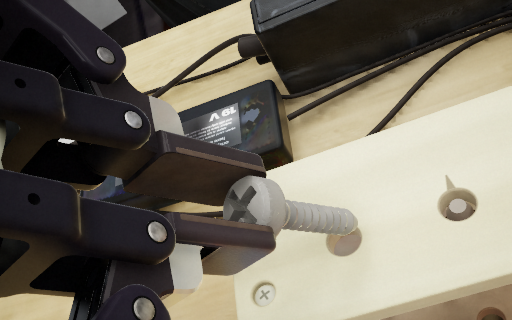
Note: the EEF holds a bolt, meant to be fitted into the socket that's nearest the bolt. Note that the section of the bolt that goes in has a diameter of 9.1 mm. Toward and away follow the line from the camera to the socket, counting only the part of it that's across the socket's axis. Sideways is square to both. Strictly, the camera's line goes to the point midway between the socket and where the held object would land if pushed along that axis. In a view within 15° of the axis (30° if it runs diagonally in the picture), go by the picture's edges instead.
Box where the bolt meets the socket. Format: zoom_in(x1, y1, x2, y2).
zoom_in(280, 140, 430, 290)
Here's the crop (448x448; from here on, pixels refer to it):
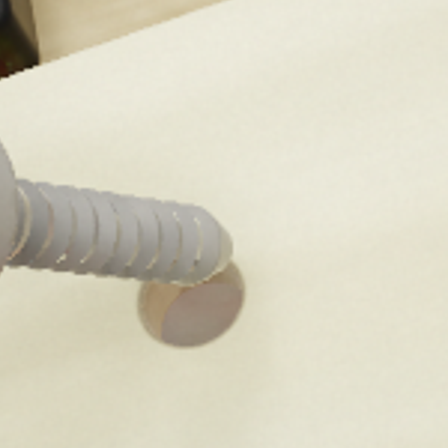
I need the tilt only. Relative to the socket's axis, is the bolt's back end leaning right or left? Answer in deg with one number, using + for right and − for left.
-30
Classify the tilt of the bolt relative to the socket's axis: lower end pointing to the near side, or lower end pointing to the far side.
far side
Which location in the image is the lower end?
[213, 248]
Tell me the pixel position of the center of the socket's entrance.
[190, 297]
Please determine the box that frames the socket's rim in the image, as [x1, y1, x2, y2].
[140, 251, 241, 344]
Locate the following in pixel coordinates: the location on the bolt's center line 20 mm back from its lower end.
[96, 233]
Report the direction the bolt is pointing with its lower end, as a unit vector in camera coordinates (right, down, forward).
[0.73, 0.15, 0.67]
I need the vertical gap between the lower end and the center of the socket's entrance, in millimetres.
9.0
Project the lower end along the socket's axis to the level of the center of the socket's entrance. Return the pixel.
[234, 283]
